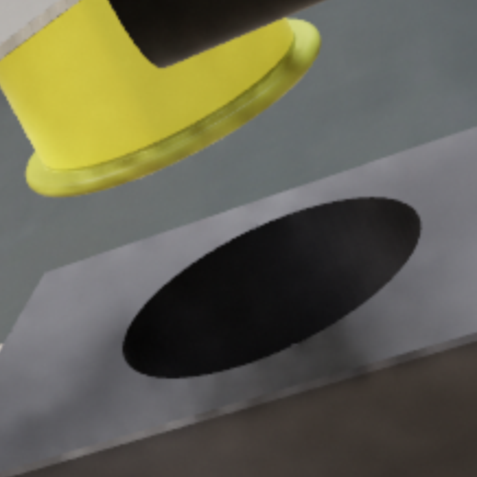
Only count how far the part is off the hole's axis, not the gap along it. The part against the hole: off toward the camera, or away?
away

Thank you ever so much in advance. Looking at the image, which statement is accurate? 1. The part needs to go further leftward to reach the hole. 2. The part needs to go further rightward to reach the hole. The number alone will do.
2

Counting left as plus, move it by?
-1 mm
